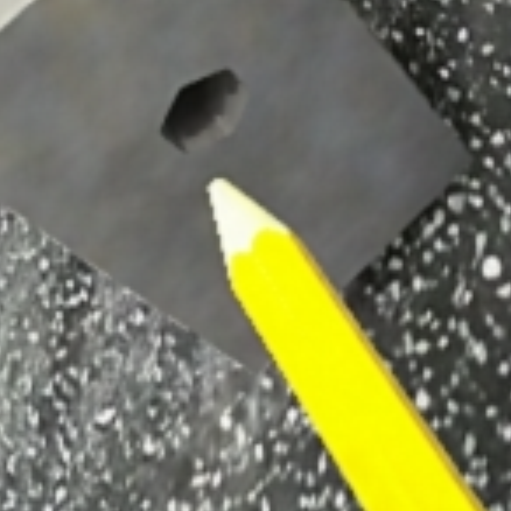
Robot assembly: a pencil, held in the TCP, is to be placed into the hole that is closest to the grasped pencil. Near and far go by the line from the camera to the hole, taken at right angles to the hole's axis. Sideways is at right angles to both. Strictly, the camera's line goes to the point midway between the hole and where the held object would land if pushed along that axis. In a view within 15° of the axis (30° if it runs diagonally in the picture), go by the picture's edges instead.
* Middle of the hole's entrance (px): (206, 111)
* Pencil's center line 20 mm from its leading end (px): (315, 339)
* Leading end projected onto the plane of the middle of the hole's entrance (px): (170, 117)
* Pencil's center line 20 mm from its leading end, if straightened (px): (321, 336)
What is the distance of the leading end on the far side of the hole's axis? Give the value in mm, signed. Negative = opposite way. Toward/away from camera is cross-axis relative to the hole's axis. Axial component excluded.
-2.7
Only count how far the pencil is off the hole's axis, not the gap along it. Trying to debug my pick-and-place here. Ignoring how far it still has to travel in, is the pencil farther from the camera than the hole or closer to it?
Closer
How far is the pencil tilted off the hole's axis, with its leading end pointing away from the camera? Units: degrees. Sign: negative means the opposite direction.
+0.8
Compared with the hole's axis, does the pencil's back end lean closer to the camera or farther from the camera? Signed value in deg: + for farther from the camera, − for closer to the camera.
-0.8
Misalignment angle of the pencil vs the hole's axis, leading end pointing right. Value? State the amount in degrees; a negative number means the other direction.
+1.5
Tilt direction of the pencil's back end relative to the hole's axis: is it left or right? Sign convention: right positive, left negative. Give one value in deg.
-1.5
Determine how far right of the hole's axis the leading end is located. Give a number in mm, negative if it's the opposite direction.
-3.4
